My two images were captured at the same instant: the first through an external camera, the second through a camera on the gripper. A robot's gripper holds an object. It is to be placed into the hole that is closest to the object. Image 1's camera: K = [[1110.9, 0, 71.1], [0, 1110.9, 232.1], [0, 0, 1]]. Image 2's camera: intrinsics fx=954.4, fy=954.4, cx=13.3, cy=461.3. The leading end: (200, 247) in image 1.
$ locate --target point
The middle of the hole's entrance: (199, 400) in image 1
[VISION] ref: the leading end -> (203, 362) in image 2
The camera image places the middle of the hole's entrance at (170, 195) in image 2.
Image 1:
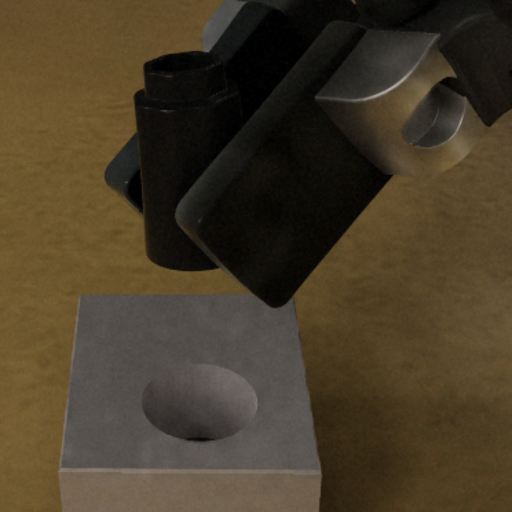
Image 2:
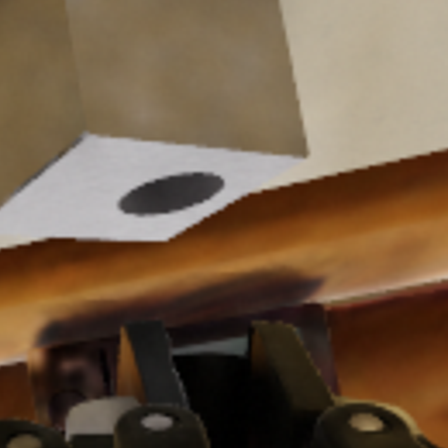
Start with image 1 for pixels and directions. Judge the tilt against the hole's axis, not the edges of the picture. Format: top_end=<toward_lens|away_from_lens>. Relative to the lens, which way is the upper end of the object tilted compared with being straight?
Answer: top_end=away_from_lens
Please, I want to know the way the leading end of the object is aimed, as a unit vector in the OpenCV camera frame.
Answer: [0.13, 0.91, 0.40]
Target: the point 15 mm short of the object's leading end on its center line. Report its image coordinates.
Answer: (191, 155)
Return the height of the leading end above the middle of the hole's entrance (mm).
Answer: 31
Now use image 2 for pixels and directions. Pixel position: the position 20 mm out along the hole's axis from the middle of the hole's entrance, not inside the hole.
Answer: (189, 302)
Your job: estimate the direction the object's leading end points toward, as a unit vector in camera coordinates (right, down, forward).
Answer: [0.02, -0.99, 0.10]
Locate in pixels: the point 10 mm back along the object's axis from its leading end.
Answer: (203, 418)
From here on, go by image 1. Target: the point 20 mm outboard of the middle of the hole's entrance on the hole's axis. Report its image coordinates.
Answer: (199, 305)
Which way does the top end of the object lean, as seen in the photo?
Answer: Left
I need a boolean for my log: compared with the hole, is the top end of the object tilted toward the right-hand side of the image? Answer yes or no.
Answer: no
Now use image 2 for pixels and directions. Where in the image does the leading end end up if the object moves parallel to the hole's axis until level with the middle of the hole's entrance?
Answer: (173, 194)
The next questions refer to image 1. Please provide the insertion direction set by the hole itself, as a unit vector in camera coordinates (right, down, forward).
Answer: [0.06, 0.84, 0.54]
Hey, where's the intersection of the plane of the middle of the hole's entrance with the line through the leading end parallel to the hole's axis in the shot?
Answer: (201, 402)
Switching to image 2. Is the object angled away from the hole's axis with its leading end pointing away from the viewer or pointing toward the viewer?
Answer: away
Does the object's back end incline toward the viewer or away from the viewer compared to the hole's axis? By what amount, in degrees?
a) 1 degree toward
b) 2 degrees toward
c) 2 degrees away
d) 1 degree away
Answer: b
